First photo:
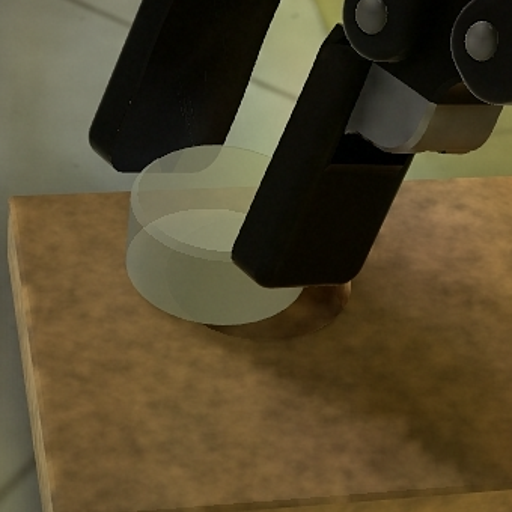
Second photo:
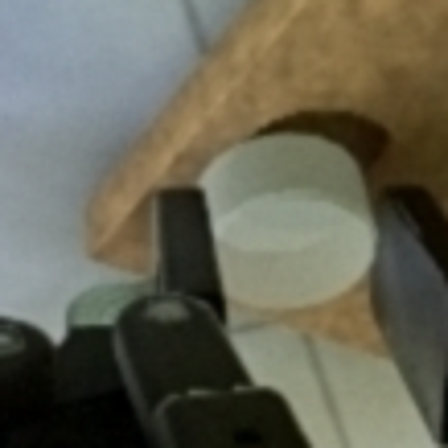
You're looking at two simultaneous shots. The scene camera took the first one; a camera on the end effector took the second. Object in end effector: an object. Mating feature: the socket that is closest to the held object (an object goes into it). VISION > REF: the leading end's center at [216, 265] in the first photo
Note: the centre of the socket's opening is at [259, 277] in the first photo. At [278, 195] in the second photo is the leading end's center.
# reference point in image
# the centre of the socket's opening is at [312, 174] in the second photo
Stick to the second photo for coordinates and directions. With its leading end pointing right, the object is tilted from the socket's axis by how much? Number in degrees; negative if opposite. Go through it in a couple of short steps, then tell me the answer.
Leading end at [278, 195]
10 mm back along its center line: [287, 242]
If it were straight, that would be at [288, 243]
The difference has a component of 0.5 px left
At about 6.59 px/mm, that's 0.5 / 6.59 = 0.1 mm
Its tail end leans asin(0.1 / 10) = 1° that way, so its leading end points right
So: +1
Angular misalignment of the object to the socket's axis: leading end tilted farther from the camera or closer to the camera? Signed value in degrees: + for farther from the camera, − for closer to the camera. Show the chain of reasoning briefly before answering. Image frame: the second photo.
If it were straight, the object would be seen about 48° from end-on
It's seen about 46° from end-on
Its tail end leans 48 - 46 = 2° closer to the camera, so its leading end points farther from the camera
So: +2
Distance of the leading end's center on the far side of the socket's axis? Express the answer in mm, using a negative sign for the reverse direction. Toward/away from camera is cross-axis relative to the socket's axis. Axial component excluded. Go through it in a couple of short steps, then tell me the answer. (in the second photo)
The second photo: leading end at [278, 195], socket at [312, 174]
The first photo: leading end at [216, 265], socket at [259, 277]
Let g be the gap along the axis, d the offset away from the second photo's camera, and s the offset to the right in the second photo
s ≈ -5.9 mm
In the second photo it looks 2.2 mm out along the axis: 0.73 g + 0.68 d + 0.02 s = 2.2
In the first photo it looks 1.1 mm out along the axis: 0.75 g - 0.56 d - 0.34 s = 1.1
Solving: g = 0.7 mm, d = 2.6 mm
So: +2.6
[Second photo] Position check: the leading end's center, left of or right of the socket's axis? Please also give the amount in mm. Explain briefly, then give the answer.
Leading end at [278, 195], socket at [312, 174]
Gap along the axis ≈ 0.7 mm
Pushed straight in, it lands at [277, 192]
Its miss has a component of 37.8 px left
Scale that way ≈ 6.35 px/mm
Offset = 37.8 / 6.35 = 6.0 mm
So: 6.0 mm left
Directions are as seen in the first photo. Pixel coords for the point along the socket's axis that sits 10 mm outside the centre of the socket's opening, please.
[264, 226]
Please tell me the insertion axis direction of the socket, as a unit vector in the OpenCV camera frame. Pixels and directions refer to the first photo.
[-0.15, 0.75, 0.64]
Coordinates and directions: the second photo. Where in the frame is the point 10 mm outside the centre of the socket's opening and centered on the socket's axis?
[323, 221]
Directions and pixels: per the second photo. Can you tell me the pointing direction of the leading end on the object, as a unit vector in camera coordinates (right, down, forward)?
[-0.03, -0.66, 0.75]
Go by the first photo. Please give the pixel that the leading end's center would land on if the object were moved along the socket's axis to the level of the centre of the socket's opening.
[216, 268]
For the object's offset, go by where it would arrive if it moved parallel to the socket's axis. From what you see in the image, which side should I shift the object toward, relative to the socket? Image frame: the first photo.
The right
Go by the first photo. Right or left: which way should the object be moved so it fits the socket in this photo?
right
